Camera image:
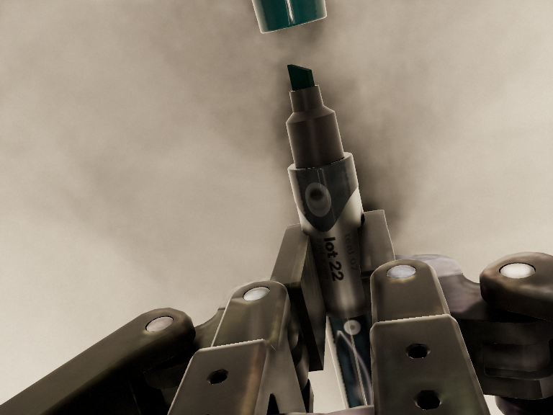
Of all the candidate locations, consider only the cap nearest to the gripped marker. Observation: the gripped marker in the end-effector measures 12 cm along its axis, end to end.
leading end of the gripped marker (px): [295, 63]
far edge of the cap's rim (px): [293, 24]
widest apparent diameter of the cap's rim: 57 px
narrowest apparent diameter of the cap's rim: 1 px
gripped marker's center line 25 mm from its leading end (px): [317, 164]
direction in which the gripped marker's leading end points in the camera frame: [-0.23, -0.94, -0.24]
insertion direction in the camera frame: [-0.23, -0.91, -0.34]
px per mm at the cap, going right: 4.2
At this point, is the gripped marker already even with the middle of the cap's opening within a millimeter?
no
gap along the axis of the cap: 8.2 mm
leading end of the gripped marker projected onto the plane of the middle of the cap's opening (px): [287, 27]
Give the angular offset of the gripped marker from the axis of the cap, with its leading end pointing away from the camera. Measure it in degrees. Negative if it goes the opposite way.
5.7
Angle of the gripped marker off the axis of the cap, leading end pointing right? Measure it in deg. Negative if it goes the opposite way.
0.0
